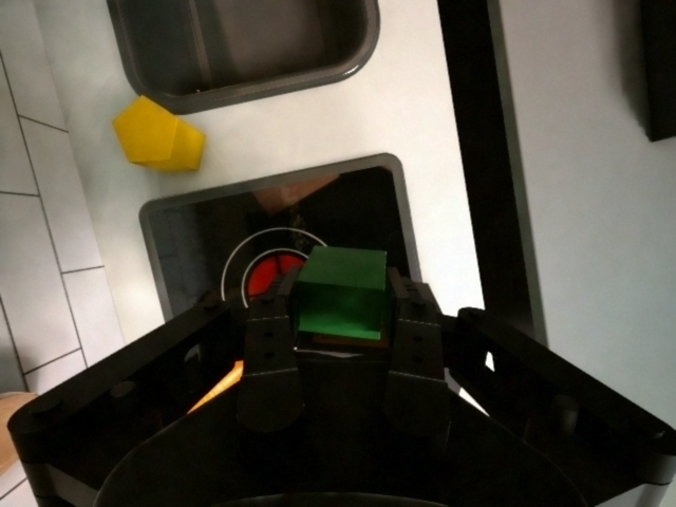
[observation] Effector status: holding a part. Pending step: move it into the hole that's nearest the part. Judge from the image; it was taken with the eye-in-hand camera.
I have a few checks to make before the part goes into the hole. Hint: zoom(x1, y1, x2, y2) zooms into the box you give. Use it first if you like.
zoom(250, 200, 500, 450)
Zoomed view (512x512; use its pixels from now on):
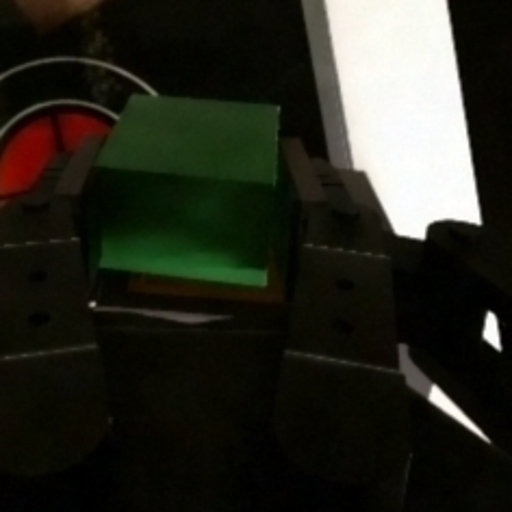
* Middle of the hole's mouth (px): x=227, y=238
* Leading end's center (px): x=191, y=227
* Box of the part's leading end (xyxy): [95, 179, 270, 287]
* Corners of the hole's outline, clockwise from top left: x=152, y=191, x=295, y=202, x=320, y=298, x=140, y=284
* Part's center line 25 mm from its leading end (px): x=194, y=136
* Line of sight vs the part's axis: 55 degrees
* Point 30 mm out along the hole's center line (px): x=240, y=131
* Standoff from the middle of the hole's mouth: 5 mm
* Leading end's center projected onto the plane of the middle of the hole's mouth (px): x=189, y=243
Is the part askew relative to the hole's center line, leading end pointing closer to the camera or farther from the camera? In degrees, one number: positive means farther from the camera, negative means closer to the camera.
+2
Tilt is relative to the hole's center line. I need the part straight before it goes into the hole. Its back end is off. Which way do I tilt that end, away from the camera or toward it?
Away from the camera.
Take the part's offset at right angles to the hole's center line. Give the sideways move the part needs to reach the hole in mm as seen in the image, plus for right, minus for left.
+9 mm
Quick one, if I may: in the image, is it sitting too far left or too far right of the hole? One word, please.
left
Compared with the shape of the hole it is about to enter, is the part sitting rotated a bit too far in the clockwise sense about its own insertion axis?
Yes
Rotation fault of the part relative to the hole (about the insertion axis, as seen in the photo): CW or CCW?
CW
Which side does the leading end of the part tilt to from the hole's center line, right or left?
Right
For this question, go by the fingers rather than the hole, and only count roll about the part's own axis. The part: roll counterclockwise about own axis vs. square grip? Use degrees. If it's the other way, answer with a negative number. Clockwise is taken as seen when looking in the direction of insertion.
-8
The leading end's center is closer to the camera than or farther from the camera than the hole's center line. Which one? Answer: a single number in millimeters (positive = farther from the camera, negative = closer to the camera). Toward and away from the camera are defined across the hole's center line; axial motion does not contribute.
-4
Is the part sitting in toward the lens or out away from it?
in
